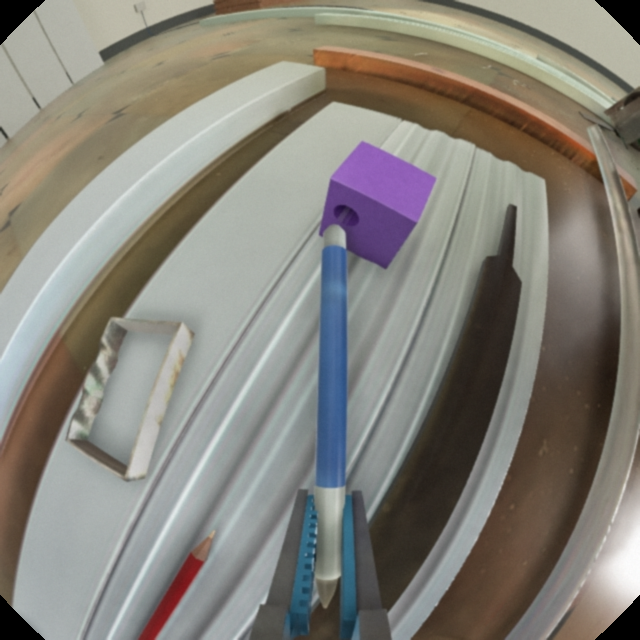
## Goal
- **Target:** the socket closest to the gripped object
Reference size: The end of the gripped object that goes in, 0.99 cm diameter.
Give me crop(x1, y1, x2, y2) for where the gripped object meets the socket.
crop(240, 160, 390, 310)
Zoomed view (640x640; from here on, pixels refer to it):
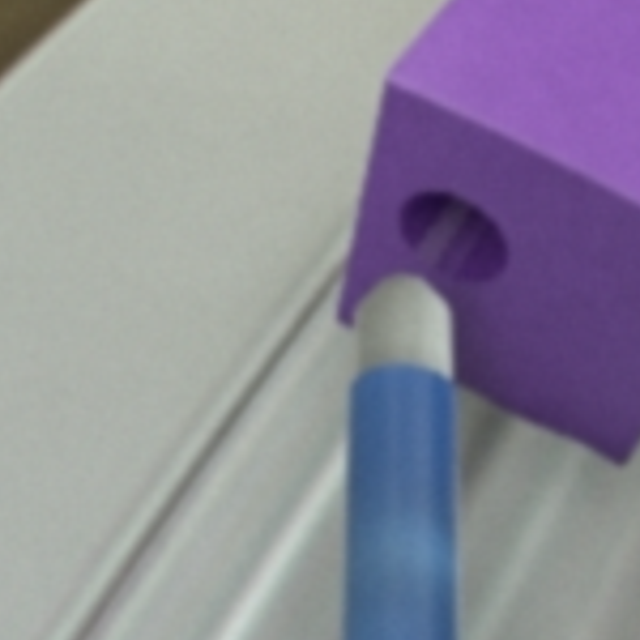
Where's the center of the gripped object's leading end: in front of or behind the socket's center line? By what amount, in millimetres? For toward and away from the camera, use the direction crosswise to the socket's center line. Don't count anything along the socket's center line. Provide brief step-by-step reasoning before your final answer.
Leading end at (402, 290), socket at (452, 237)
Gap along the axis ≈ 12.5 mm
Pushed straight in, it lands at (457, 210)
Its miss has a component of 25.3 px toward the viewer
Scale that way ≈ 6.1 px/mm
Offset = 25.3 / 6.1 = 4.1 mm
Answer: 4.1 mm in front
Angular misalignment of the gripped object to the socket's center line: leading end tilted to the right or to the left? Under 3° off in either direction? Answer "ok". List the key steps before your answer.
Leading end at (402, 290)
30 mm back along its center line: (401, 570)
If it were straight, that would be at (246, 526)
The difference has a component of 153.3 px to the right
At about 11.61 px/mm, that's 153.3 / 11.61 = 13.2 mm
Its back end leans asin(13.2 / 30) = 26° that way, so its leading end points to the left
Answer: left
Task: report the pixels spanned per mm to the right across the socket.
9.5
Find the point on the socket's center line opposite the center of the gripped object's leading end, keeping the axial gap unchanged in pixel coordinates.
(399, 317)
